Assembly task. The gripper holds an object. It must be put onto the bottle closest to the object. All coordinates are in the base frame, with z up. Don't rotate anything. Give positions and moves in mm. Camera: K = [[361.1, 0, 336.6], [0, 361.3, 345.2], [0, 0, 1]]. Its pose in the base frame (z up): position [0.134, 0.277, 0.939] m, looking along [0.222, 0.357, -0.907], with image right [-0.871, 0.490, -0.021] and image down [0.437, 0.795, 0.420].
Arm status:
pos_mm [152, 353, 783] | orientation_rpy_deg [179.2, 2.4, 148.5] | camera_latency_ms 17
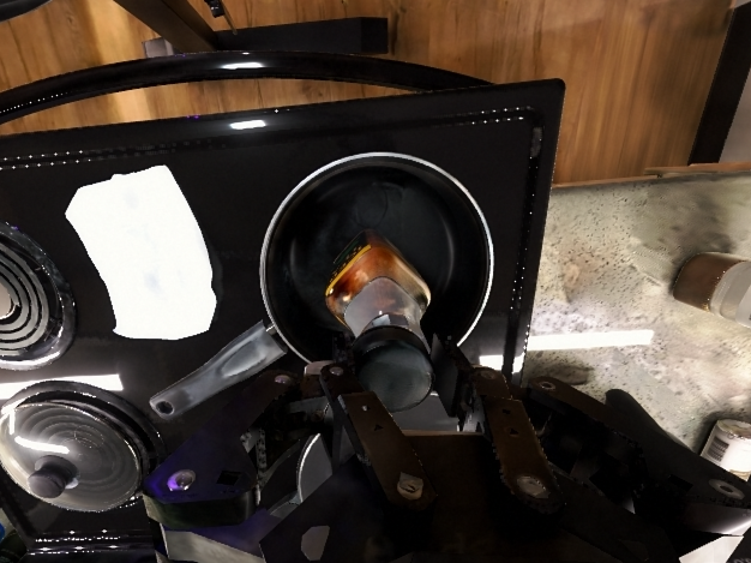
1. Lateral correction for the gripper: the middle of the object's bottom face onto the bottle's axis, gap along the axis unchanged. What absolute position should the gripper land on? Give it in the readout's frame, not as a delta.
[148, 356, 783]
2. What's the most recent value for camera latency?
17 ms
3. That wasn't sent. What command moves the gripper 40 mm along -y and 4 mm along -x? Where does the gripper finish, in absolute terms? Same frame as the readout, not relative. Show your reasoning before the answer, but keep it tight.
Now at [152, 353, 783]
Move by [-4, -40, 0]
x: 152 - 4 = 148
y: 353 - 40 = 313
z: 783 + 0 = 783
Answer: [148, 313, 783]
